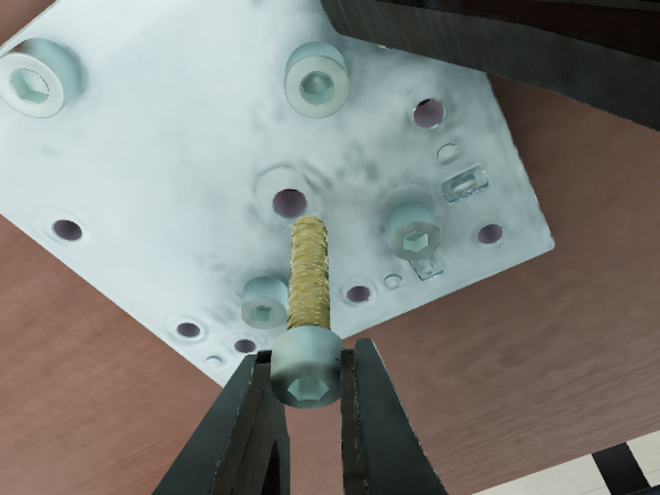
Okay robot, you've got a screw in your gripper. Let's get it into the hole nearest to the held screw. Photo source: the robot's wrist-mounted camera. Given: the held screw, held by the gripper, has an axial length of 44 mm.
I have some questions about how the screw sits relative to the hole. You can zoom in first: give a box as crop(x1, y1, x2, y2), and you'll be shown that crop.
crop(230, 160, 410, 340)
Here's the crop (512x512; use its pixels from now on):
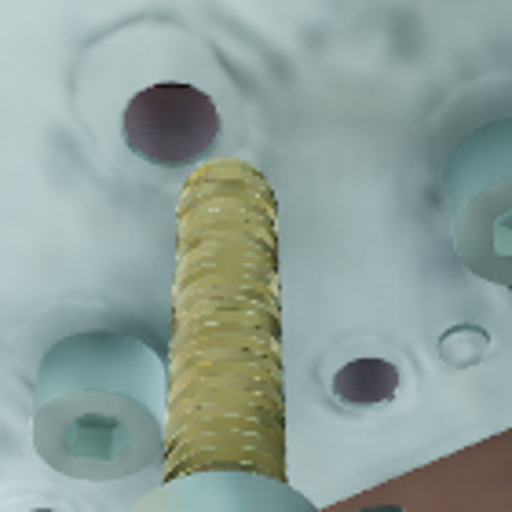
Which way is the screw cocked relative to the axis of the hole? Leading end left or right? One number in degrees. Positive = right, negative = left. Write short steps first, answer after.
Leading end at (229, 185)
30 mm back along its center line: (227, 467)
If it were straight, that would be at (234, 466)
The difference has a component of 7.1 px left
At about 15.82 px/mm, that's 7.1 / 15.82 = 0.4 mm
Its back end leans asin(0.4 / 30) = 1° that way, so its leading end points right
Answer: 1
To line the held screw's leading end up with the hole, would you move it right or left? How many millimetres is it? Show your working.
Leading end at (229, 185), hole at (171, 124)
Gap along the axis ≈ 9.5 mm
Pushed straight in, it lands at (228, 120)
Its miss has a component of 56.8 px right
Scale that way ≈ 11.75 px/mm
Offset = 56.8 / 11.75 = 4.8 mm
Answer: left, 4.8 mm
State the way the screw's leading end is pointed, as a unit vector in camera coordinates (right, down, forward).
[-0.03, -0.63, 0.78]
